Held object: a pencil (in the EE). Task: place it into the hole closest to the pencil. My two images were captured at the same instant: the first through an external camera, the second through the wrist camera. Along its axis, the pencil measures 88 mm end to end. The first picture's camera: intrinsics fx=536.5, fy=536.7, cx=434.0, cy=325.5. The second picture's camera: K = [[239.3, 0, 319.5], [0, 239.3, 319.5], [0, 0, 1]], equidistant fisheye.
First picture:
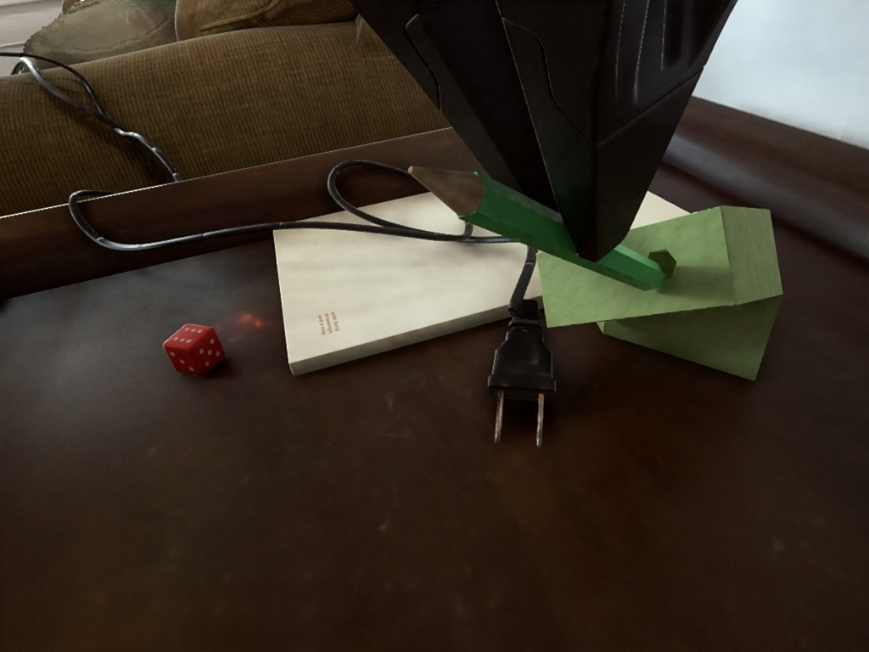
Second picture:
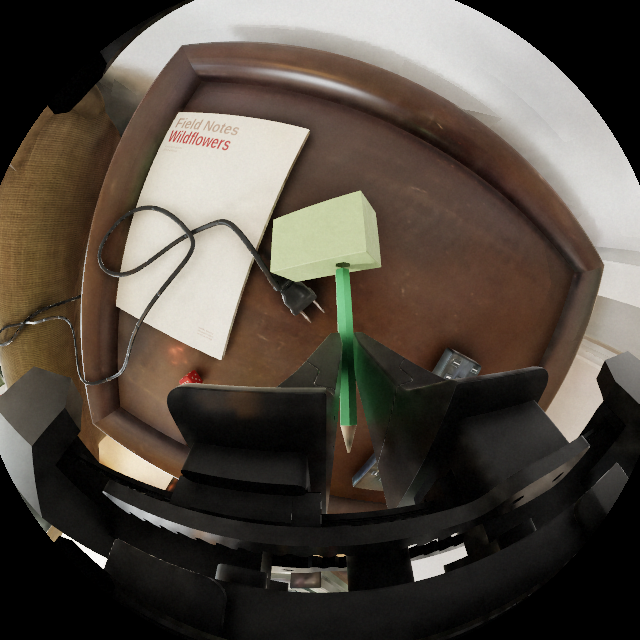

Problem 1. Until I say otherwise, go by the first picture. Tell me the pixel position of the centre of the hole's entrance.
[660, 265]
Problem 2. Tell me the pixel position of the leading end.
[650, 277]
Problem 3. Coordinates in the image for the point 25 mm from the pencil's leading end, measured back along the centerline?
[608, 258]
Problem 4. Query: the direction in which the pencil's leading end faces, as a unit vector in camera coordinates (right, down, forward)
[0.68, 0.11, 0.73]
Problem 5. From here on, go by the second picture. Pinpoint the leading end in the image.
[342, 271]
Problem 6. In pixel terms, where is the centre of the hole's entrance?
[343, 264]
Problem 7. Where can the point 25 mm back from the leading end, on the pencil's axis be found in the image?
[344, 315]
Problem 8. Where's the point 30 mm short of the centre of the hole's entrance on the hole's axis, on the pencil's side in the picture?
[344, 323]
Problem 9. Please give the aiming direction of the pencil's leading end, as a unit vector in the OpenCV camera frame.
[-0.01, -0.93, 0.36]
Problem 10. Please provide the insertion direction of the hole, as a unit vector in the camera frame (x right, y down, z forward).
[-0.01, -0.99, 0.12]
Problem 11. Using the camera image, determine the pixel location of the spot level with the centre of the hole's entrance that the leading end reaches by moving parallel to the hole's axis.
[341, 267]
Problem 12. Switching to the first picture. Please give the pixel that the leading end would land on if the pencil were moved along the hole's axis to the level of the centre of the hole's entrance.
[655, 276]
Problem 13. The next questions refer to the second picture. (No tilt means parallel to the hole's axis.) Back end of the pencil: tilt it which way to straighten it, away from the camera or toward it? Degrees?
Away from the camera, 14°
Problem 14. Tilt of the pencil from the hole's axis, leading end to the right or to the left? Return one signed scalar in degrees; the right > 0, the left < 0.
-1
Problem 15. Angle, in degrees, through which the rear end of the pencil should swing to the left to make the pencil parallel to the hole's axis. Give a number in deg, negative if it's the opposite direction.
1
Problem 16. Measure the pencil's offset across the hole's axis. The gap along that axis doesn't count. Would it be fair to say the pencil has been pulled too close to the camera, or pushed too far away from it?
pushed
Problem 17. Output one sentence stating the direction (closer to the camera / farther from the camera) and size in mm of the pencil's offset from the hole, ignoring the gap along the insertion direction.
The pencil is 3 mm farther from the camera.
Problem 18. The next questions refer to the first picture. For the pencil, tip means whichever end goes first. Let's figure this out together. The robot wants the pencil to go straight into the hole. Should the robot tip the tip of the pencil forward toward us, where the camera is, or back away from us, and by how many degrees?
Forward toward us, 6 degrees.
